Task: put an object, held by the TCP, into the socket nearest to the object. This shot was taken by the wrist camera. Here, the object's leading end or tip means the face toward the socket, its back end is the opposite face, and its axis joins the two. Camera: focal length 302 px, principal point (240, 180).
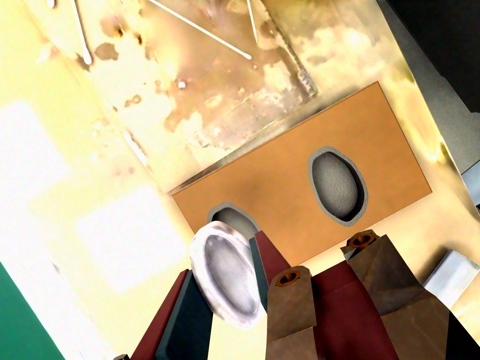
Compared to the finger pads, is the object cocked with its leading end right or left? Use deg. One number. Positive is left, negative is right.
0.1
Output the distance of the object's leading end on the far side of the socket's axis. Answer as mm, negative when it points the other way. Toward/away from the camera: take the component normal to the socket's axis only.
-6
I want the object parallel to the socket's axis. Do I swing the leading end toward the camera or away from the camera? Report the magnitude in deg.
1.7° toward
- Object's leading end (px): (231, 267)
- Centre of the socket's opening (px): (238, 241)
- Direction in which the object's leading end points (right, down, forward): [-0.02, -0.06, 1.00]
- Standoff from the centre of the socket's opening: 59 mm
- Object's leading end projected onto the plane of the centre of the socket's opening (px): (232, 233)
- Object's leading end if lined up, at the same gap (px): (240, 278)
